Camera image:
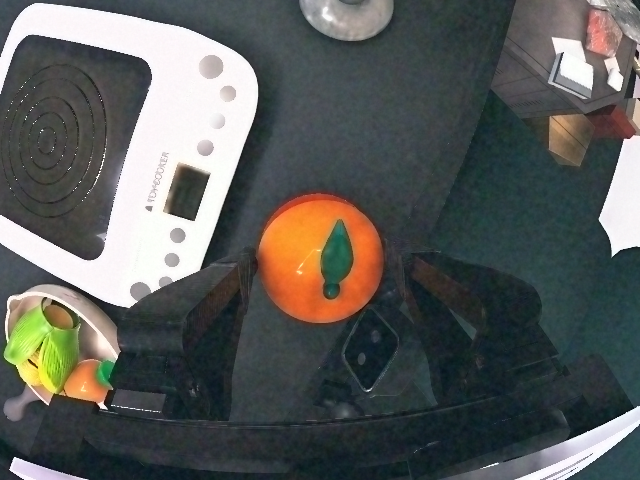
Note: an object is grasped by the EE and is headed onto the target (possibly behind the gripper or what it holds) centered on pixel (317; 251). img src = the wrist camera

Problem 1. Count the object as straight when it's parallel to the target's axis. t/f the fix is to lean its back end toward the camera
true
